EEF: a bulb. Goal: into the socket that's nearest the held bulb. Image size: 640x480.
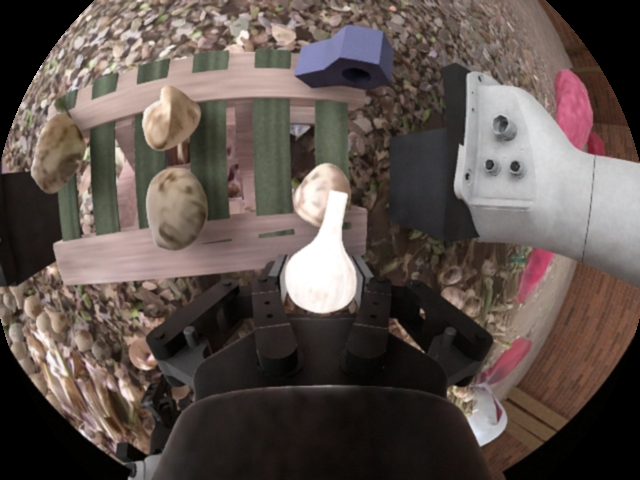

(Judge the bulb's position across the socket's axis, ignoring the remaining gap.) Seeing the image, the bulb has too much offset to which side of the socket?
The right
